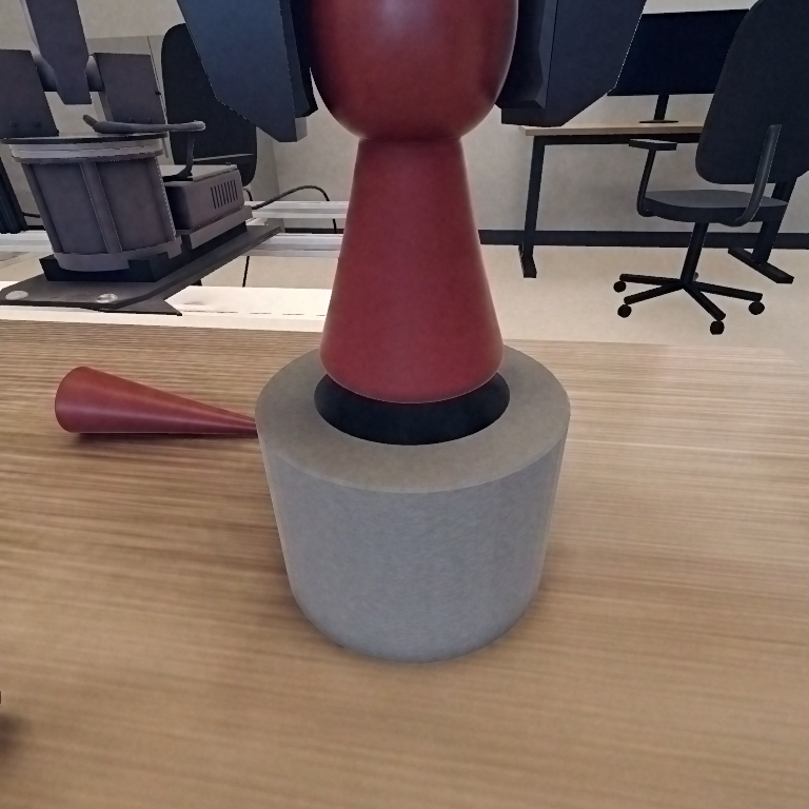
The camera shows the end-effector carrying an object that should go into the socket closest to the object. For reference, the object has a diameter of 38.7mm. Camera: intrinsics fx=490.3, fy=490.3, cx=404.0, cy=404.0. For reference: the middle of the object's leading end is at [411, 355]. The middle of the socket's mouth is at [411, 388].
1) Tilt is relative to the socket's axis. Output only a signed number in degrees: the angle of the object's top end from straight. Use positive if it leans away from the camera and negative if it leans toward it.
-5
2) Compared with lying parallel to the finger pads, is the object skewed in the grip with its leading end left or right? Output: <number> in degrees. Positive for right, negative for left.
-1
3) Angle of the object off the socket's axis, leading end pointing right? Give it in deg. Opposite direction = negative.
-1
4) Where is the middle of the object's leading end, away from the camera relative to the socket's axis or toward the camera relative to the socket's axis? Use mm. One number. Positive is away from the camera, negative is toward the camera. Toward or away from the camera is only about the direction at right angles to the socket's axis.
-0.1
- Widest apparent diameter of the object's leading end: 180 px
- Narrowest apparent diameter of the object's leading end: 91 px
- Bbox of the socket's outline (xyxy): [314, 348, 509, 445]
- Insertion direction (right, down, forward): [0.02, 0.86, 0.52]
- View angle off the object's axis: 60 degrees
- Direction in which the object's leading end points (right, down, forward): [0.01, 0.81, 0.58]
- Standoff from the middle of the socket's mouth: 8.1 mm
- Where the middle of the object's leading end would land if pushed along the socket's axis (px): [411, 388]
